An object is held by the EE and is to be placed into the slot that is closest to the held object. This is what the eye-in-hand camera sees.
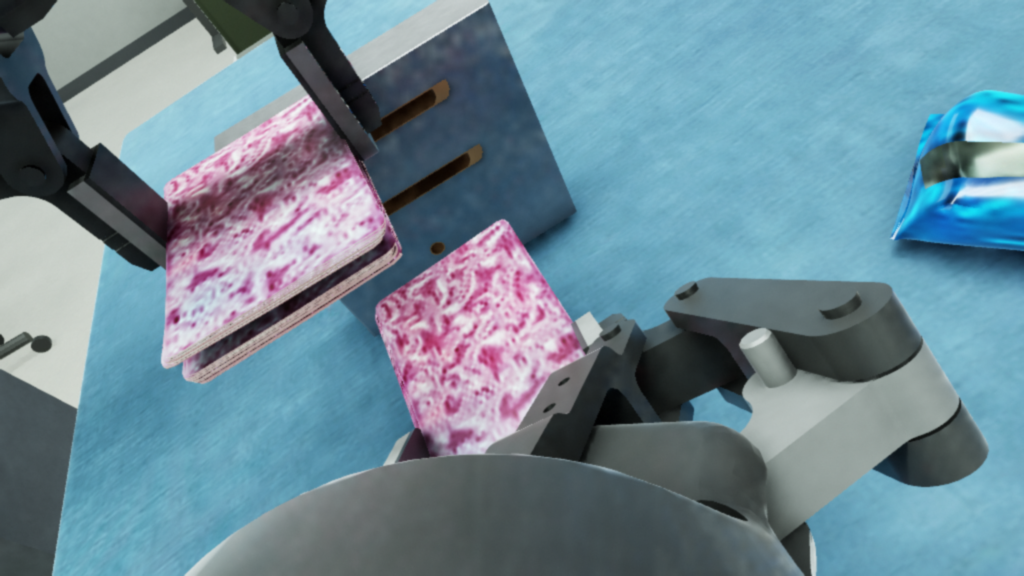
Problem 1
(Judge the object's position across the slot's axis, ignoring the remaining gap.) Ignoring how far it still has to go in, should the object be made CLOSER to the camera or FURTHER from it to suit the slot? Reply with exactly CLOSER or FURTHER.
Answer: CLOSER
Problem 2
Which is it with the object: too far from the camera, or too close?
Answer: Too far from the camera, 9.8 mm.
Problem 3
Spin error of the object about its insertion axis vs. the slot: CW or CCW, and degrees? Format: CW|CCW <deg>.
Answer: CCW 5
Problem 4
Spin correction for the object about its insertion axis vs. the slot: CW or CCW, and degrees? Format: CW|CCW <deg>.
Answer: CW 5
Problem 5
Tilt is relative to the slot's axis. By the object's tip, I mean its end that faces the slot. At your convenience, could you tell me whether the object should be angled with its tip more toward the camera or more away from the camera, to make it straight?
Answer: Away
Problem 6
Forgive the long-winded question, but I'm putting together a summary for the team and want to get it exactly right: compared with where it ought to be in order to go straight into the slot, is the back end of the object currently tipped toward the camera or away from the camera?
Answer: Away
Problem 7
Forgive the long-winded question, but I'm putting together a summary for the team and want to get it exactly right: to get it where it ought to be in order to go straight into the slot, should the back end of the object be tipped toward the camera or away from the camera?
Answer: Toward
